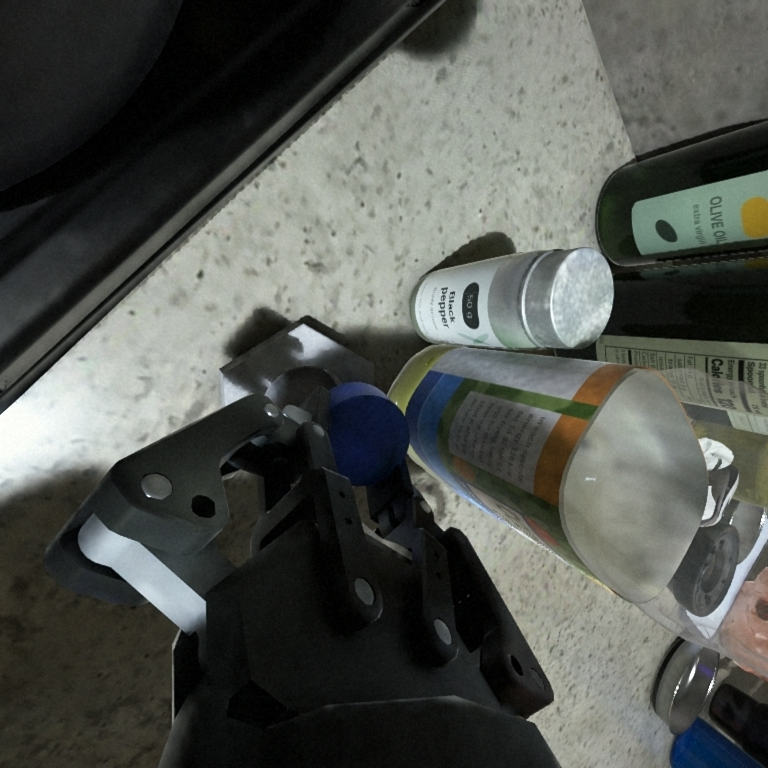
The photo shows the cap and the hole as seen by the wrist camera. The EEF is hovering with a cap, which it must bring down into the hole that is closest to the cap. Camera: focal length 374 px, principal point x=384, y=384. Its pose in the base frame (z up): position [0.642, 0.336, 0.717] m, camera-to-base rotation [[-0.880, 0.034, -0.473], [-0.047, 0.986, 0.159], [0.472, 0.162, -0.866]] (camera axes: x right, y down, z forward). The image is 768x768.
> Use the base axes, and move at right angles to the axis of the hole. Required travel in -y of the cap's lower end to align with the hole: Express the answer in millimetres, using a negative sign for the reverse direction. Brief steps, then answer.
Move right ≈ -17.2 mm, along [-1.00, -0.05, 0.00]
Move down in the image ≈ -3.7 mm, along [-0.05, 1.00, 0.00]
y: -17.2 × -0.05 + -3.7 × 1.0 = -2.8 mm
=> 2.8
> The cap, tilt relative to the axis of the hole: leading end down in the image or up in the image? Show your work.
Leading end at x=353, y=422
20 mm back along its center line: x=361, y=438
If it were straight, that would be at x=371, y=434
The difference has a component of 2.6 px down in the image
At about 2.16 px/mm, that's 2.6 / 2.16 = 1.2 mm
Its back end leans asin(1.2 / 20) = 3° that way, so its leading end points up in the image
=> Up
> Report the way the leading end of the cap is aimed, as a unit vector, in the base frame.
[-0.21, -0.07, -0.97]
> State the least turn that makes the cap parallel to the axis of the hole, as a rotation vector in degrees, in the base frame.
[4, -12, 0]
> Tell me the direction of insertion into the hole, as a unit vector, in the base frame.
[0.00, 0.00, -1.00]
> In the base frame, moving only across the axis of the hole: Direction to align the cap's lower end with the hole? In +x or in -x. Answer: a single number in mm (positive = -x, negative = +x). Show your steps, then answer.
Move right ≈ -17.2 mm, along [-1.00, -0.05, 0.00]
Move down in the image ≈ -3.7 mm, along [-0.05, 1.00, 0.00]
x: -17.2 × -1.0 + -3.7 × -0.05 = 17.4 mm
=> -17.4
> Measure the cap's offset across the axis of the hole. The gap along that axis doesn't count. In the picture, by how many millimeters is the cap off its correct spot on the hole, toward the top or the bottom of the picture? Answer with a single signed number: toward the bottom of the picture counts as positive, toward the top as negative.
+3.7 mm
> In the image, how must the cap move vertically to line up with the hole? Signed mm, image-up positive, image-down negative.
+3.7 mm
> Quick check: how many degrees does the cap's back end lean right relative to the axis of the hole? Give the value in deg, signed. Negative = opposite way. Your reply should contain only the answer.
-13
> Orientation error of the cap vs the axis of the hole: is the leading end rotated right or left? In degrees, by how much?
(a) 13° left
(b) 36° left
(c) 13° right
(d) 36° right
c
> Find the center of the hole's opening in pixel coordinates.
x=307, y=411
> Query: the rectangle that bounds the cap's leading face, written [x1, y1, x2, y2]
[309, 381, 393, 462]
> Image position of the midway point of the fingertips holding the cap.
x=349, y=428
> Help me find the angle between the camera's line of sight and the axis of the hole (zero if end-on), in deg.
22
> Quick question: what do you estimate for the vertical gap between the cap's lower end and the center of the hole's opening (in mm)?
18.5
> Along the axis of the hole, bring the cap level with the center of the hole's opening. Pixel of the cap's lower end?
x=339, y=414
